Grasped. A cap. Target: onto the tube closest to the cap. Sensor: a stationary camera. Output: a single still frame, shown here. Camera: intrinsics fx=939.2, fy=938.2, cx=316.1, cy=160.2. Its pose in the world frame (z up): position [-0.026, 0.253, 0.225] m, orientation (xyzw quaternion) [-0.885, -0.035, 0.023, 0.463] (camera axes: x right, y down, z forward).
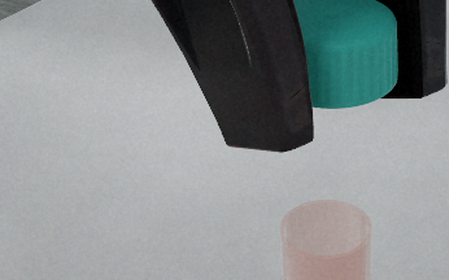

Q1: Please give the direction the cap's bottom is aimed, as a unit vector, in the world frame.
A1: [0.00, -0.01, -1.00]

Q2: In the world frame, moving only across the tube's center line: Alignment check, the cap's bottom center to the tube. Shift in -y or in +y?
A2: -y

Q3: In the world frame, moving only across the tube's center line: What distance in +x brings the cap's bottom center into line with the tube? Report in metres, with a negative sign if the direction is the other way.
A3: -0.0010

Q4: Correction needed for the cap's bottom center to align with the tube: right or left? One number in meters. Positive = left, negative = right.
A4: +0.0011

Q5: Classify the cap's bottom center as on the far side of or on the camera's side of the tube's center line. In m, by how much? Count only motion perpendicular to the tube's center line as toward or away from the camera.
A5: far side, 0.0013 m
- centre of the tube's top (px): [326, 227]
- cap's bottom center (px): [332, 76]
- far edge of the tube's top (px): [326, 199]
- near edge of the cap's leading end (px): [332, 109]
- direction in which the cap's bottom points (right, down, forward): [0.01, 0.83, 0.56]
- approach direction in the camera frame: [0.01, 0.82, 0.57]
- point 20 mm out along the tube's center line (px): [325, 134]
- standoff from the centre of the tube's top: 0.0306 m
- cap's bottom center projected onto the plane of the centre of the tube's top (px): [332, 222]
